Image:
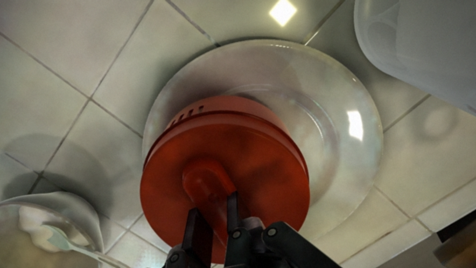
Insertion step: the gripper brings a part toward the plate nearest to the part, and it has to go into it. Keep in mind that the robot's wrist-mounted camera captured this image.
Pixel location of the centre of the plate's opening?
(257, 167)
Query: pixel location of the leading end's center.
(225, 162)
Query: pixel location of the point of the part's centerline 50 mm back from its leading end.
(223, 195)
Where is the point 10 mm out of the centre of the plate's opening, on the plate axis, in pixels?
(257, 173)
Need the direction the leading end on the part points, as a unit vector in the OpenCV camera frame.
[0.07, -0.46, 0.89]
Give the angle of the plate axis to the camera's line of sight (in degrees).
30 degrees
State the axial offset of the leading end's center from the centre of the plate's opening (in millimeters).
5 mm
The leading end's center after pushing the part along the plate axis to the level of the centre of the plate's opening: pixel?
(225, 159)
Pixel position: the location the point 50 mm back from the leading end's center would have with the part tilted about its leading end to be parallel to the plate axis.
(223, 195)
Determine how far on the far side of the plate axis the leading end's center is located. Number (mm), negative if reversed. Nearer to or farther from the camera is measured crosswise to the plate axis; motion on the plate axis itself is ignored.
-10
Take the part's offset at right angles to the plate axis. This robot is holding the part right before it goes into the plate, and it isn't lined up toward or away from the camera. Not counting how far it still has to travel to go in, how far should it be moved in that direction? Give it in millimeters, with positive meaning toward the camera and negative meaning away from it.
-10 mm
